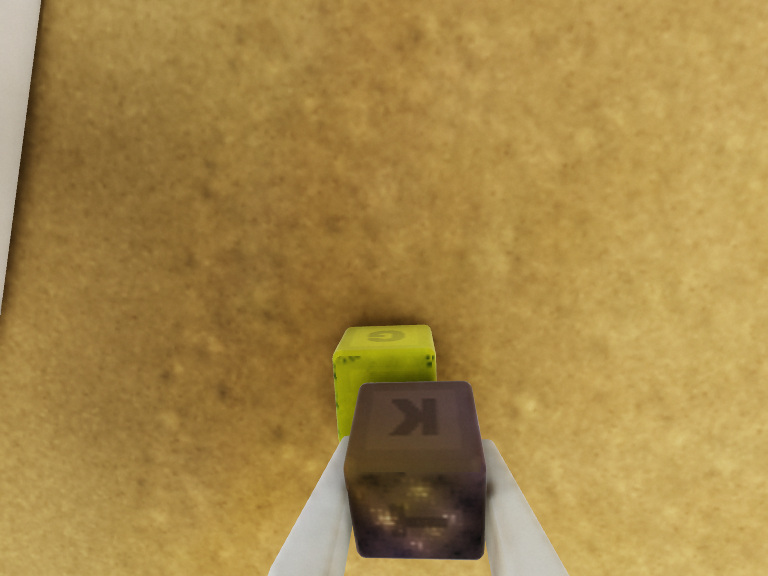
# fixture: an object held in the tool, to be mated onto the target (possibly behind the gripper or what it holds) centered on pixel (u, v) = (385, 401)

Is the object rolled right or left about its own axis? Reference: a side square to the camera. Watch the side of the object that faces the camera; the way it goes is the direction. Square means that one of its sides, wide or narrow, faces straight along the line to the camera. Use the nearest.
left

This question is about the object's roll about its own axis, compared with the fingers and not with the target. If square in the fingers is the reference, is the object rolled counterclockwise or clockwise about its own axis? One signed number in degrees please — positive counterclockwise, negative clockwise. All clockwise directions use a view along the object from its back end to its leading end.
3

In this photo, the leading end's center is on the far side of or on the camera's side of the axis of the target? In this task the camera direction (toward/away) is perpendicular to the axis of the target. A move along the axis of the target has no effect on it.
far side

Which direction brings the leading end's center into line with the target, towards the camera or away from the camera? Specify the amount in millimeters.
4.7 mm towards

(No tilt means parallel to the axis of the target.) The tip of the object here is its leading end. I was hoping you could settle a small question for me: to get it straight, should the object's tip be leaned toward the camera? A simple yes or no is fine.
No
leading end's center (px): (417, 421)
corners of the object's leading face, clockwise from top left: (359, 380), (470, 377), (470, 460), (370, 460)
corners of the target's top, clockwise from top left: (332, 354), (434, 352), (436, 446), (339, 447)
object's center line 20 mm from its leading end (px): (416, 468)
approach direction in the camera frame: [0.06, -0.17, 0.98]
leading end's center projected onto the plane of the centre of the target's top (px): (416, 415)
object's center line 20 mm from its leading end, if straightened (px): (418, 454)
